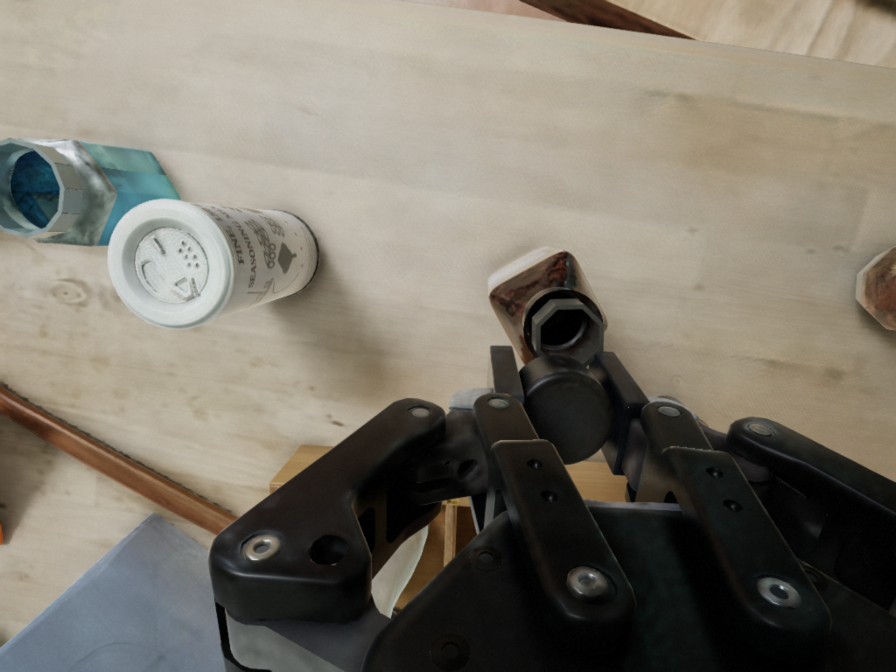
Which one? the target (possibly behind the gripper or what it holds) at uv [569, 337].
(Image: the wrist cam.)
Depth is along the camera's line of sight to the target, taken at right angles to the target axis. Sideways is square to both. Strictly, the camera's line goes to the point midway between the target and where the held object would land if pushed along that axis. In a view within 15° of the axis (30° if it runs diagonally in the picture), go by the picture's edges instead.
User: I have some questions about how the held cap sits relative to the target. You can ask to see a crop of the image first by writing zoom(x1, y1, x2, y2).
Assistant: zoom(430, 240, 750, 560)
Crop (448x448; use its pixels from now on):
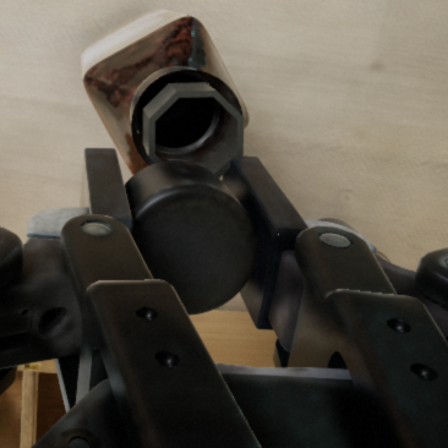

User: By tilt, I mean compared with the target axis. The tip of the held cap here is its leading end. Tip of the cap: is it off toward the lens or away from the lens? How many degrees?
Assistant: Toward the lens, 4°

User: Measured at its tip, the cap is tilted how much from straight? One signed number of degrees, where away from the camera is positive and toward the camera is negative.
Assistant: -4°

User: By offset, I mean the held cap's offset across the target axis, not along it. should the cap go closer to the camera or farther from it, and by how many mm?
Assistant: closer to the camera, 11.7 mm

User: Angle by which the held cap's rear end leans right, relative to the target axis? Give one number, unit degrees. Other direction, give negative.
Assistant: +1
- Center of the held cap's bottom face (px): (172, 219)
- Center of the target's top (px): (196, 137)
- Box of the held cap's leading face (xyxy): [111, 160, 234, 275]
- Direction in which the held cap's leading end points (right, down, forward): [0.01, -0.25, 0.97]
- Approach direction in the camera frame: [0.06, -0.19, 0.98]
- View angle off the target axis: 15 degrees
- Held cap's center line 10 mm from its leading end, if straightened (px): (179, 234)
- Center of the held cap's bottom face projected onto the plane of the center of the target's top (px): (169, 211)
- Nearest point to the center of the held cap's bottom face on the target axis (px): (200, 142)
